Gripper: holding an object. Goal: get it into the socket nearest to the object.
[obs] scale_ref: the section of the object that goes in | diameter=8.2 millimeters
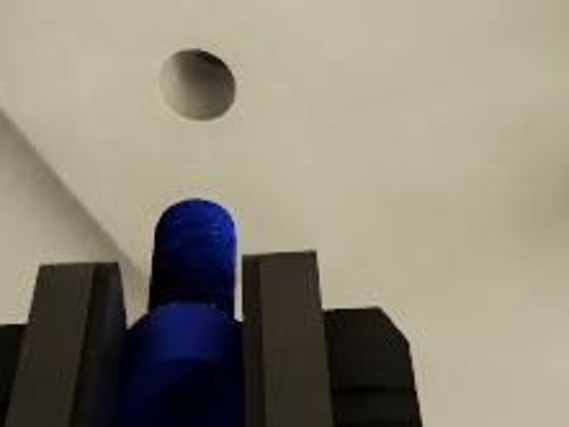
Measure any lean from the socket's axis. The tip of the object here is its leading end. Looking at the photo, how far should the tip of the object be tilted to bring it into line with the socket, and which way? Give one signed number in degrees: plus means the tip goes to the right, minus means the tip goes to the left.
9.6°
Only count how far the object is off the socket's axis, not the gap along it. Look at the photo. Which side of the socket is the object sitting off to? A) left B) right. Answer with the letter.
B
